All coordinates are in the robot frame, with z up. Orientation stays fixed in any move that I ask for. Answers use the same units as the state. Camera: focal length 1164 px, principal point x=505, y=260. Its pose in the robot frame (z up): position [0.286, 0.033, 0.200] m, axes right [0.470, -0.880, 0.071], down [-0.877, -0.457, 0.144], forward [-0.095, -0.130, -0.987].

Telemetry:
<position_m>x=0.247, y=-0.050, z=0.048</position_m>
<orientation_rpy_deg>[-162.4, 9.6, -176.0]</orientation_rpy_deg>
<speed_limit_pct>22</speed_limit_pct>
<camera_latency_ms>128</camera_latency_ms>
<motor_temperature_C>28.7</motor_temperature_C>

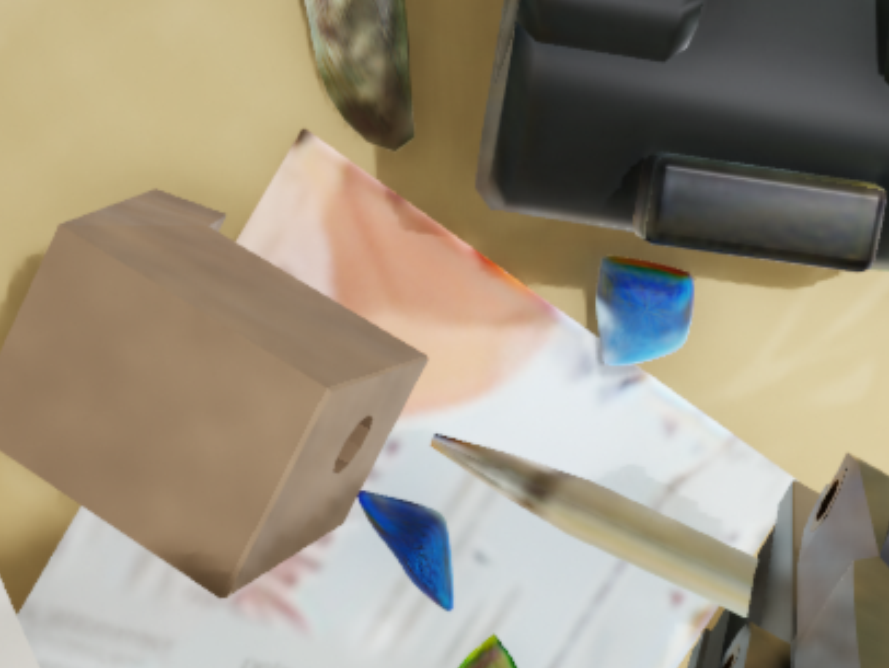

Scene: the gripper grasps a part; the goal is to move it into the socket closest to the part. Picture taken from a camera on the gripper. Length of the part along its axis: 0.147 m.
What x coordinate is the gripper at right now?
0.247

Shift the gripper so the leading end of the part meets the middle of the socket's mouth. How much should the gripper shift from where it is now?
x=-0.004, y=0.010, z=0.005
